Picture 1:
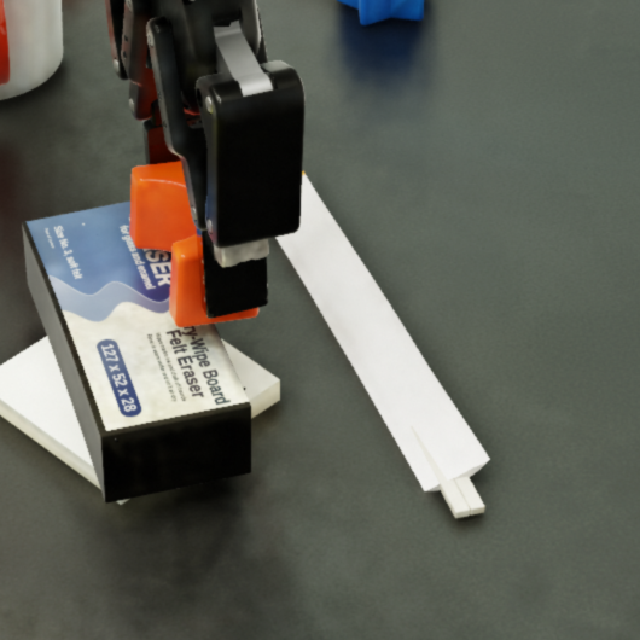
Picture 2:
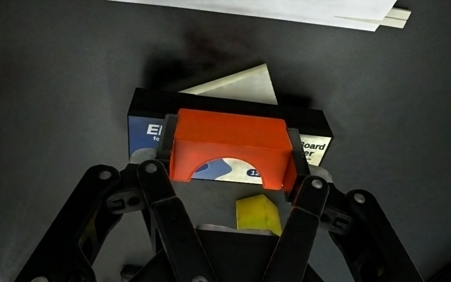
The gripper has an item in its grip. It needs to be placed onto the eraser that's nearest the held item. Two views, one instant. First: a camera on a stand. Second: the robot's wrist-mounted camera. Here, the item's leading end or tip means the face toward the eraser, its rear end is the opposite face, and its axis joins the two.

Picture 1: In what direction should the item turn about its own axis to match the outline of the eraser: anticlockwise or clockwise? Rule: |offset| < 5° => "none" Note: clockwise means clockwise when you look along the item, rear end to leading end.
none
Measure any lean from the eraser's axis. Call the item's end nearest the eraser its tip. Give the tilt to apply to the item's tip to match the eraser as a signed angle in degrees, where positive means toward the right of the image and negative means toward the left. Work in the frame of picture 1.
+5°
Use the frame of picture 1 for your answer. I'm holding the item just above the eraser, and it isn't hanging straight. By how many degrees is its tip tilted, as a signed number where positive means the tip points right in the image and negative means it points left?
-5°
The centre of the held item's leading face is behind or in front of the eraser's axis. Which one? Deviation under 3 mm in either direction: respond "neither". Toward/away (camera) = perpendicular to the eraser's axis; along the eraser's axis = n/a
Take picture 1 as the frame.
behind
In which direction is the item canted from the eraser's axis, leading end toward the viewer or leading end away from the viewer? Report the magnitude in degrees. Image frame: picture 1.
3° toward
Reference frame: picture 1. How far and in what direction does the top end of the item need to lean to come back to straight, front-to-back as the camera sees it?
3° toward the camera
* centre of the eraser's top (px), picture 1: (131, 308)
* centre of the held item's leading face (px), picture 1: (191, 275)
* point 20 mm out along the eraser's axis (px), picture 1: (127, 262)
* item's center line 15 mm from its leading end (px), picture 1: (193, 239)
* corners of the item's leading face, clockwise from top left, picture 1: (128, 235), (206, 225), (259, 318), (176, 330)
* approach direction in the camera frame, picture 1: [0.09, 0.77, 0.64]
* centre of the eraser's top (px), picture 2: (229, 156)
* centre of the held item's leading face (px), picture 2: (229, 134)
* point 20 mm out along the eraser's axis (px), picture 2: (230, 179)
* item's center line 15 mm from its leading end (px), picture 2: (229, 149)
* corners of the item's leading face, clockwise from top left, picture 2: (179, 106), (285, 118), (274, 158), (176, 148)
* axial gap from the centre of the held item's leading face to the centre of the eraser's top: 5 mm
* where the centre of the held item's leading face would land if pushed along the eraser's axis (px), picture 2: (228, 128)
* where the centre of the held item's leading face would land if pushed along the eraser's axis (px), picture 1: (192, 288)
